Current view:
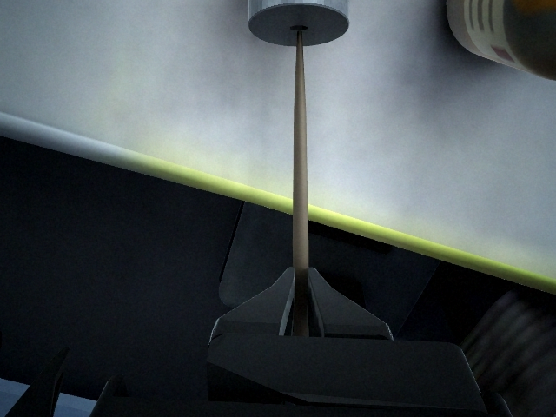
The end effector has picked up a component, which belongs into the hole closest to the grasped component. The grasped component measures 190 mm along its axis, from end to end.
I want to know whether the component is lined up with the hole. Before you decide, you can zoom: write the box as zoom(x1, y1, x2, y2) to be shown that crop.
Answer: zoom(250, 0, 360, 110)
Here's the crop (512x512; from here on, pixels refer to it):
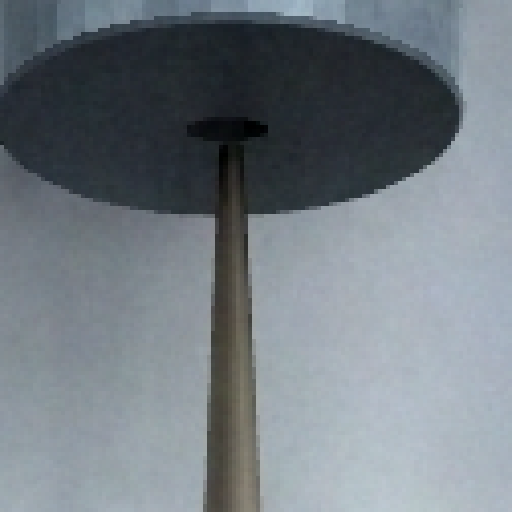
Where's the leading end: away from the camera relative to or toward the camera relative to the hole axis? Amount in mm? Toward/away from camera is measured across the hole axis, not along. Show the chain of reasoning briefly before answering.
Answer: Leading end at (231, 148), hole at (226, 129)
Gap along the axis ≈ 0.6 mm
Pushed straight in, it lands at (231, 142)
Its miss has a component of 12.6 px away from the camera
Scale that way ≈ 4.35 px/mm
Offset = 12.6 / 4.35 = 2.9 mm
So: 2.9 mm away
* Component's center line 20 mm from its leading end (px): (232, 361)
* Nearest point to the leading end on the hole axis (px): (226, 135)
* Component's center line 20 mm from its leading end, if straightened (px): (228, 356)
